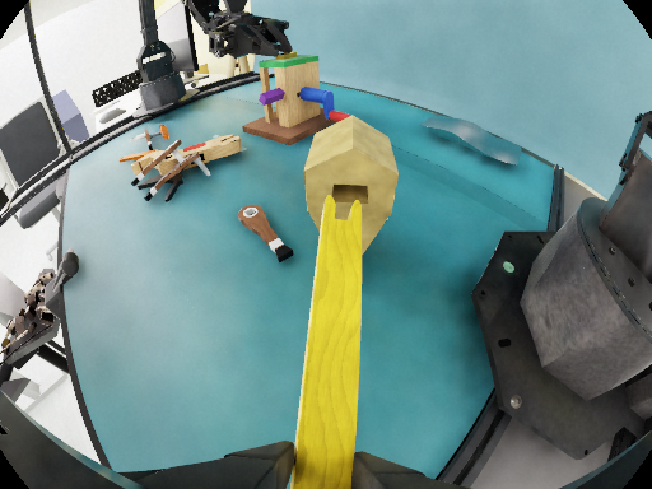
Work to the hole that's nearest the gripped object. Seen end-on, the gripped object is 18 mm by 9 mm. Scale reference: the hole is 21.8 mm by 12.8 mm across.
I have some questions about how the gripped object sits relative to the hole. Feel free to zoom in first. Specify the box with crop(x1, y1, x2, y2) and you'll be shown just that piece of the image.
crop(210, 120, 440, 350)
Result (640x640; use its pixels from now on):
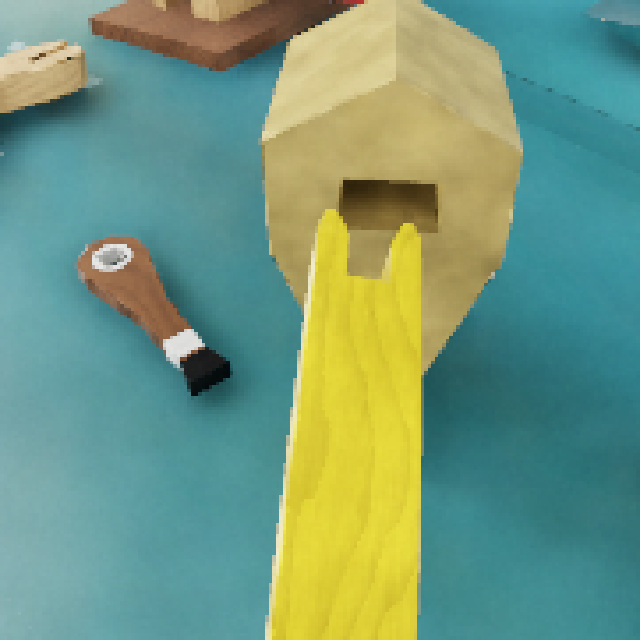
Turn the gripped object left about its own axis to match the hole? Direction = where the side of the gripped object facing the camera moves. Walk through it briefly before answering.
Across its leading end, its midline runs from (322, 220) to (410, 235)
Matched to the hole, that would run from (321, 226) to (411, 230)
So it's rolled about 10° right
So: Yes
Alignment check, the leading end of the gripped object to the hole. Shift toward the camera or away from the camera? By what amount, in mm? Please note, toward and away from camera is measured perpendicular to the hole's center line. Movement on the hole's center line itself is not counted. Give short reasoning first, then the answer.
Leading end at (366, 228), hole at (389, 206)
Gap along the axis ≈ 17.3 mm
Pushed straight in, it lands at (370, 175)
Its miss has a component of 30.2 px toward the camera
Scale that way ≈ 4.02 px/mm
Offset = 30.2 / 4.02 = 7.5 mm
So: Away, 7.5 mm
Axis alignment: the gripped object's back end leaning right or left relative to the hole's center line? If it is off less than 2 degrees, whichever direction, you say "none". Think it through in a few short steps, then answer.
Leading end at (366, 228)
50 mm back along its center line: (350, 476)
If it were straight, that would be at (351, 458)
The difference has a component of 0.3 px right
At about 7.27 px/mm, that's 0.3 / 7.27 = 0.0 mm
Its back end leans asin(0.0 / 50) = 0° that way
So: none
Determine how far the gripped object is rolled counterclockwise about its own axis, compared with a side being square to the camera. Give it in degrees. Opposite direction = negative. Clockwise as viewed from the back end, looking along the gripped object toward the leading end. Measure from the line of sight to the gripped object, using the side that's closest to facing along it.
-9
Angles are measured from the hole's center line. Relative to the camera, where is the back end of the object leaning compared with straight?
Away from the camera
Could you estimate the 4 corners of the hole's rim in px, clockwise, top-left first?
(336, 178), (444, 183), (439, 233), (336, 228)
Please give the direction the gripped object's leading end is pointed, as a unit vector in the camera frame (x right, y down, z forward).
[0.08, -0.80, 0.60]
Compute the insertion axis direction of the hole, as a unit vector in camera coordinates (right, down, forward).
[0.08, -0.73, 0.68]
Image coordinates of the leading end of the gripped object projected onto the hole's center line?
(387, 260)
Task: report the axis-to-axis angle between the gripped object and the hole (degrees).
6 degrees
